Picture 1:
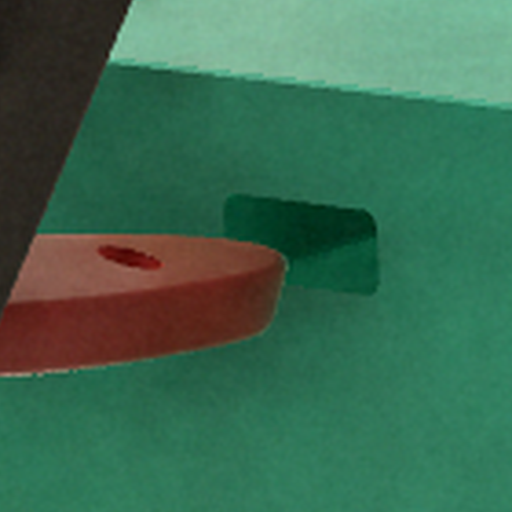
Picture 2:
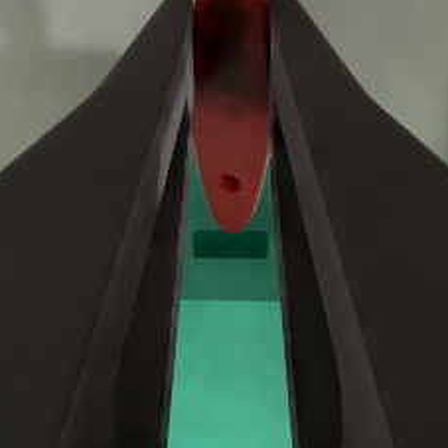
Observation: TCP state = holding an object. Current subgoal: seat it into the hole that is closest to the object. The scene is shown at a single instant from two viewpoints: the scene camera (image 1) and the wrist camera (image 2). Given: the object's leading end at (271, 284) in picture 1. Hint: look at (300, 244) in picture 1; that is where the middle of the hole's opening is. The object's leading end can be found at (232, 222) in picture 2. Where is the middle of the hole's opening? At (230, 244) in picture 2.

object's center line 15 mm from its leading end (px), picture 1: (115, 295)
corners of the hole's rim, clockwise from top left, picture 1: (222, 191), (376, 211), (380, 297), (226, 276)
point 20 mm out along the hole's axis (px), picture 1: (91, 303)
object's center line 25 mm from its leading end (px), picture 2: (232, 127)
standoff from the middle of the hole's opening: 3 mm
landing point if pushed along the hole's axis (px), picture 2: (232, 233)
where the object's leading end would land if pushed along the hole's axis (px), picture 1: (297, 277)

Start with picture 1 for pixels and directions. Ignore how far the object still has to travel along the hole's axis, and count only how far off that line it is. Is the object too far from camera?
Yes

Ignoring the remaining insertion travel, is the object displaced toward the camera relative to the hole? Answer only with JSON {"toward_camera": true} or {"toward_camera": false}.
{"toward_camera": false}

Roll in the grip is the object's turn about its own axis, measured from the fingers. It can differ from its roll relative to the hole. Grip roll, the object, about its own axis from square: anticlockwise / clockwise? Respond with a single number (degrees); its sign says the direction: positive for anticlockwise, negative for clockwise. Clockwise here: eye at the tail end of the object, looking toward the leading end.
-14

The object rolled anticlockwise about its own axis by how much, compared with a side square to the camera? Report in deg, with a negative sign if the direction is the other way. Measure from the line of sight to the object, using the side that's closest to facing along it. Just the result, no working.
-23

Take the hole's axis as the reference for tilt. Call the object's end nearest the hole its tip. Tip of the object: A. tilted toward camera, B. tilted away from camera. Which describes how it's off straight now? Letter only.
B

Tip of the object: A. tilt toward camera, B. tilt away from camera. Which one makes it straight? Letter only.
A

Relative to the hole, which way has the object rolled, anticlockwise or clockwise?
clockwise

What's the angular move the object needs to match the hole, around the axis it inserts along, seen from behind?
14 degrees counterclockwise

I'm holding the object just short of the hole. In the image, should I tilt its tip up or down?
Up

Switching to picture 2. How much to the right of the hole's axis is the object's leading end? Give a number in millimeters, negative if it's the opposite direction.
0
